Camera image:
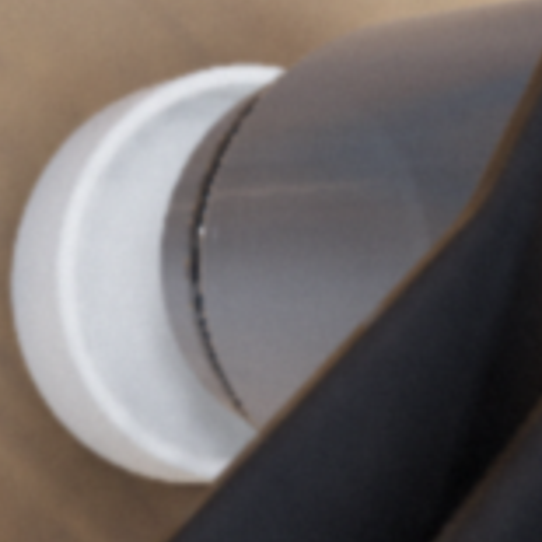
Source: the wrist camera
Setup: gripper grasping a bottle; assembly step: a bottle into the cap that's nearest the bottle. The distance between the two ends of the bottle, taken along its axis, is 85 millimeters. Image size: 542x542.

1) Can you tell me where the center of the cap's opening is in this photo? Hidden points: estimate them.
[258, 267]

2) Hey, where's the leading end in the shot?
[335, 252]

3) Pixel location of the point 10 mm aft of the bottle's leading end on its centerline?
[390, 252]

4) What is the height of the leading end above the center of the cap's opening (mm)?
13

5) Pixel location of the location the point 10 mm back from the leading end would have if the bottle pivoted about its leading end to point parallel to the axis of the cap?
[398, 241]

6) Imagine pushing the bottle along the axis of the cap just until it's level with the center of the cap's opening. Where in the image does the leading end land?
[260, 265]

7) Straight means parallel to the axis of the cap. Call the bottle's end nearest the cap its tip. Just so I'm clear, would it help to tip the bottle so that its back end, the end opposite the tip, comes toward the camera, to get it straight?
No

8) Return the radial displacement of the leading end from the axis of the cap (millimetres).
0
